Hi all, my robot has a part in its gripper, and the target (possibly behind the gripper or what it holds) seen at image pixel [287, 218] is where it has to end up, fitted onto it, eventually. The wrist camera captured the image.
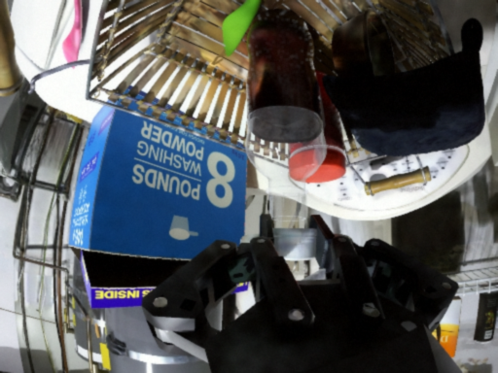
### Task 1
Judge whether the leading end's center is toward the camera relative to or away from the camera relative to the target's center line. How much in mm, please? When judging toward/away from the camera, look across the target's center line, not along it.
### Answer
Hard to tell from this view: probably between 22 mm toward and 1 mm toward. A closer look or another angle would help.
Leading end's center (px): (293, 228)
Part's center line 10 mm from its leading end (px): (292, 244)
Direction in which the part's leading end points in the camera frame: [0.04, -0.98, 0.20]
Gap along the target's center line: 8 mm
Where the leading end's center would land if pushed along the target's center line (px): (293, 217)
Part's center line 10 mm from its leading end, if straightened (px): (292, 244)
